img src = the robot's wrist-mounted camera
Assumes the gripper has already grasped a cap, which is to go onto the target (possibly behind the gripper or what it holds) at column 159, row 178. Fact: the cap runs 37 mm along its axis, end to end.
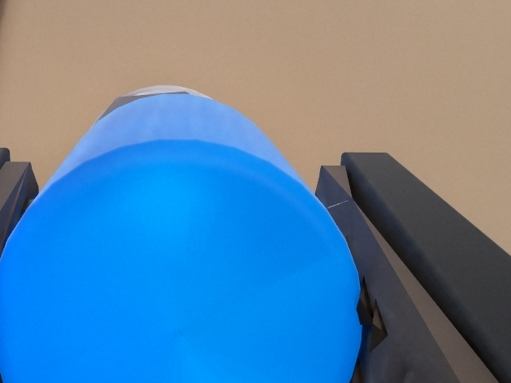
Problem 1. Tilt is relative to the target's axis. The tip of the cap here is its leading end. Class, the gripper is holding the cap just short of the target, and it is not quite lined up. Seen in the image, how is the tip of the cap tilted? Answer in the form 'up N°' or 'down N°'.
up 9°

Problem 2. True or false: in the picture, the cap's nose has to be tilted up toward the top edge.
False

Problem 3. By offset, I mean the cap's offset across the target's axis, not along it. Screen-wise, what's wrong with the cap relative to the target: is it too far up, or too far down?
It's too far down on the screen.

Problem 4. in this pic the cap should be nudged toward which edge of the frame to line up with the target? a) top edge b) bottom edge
a

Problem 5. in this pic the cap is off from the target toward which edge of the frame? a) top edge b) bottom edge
b

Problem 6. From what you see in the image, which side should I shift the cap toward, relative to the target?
The left

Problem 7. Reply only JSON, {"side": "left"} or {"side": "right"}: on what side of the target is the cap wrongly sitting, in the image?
{"side": "right"}

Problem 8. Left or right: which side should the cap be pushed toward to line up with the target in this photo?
left
